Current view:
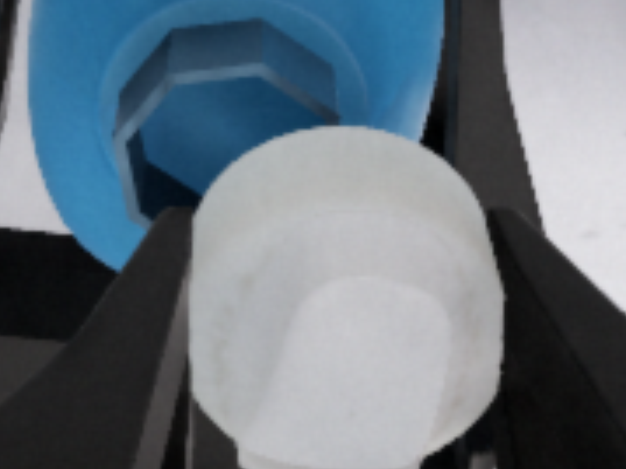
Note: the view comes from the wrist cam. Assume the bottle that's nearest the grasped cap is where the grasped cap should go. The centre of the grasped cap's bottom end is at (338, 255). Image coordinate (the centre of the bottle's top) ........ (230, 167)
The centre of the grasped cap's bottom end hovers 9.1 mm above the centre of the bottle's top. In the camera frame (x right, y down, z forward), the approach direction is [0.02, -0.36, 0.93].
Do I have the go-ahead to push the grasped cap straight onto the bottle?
No. Move the grasped cap 11 mm left and 5 mm towards the camera. Then guide it straight on.
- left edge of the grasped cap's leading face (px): (187, 257)
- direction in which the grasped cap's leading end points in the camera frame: [0.02, -0.38, 0.93]
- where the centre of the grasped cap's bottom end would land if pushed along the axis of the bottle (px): (334, 204)
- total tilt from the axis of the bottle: 1°
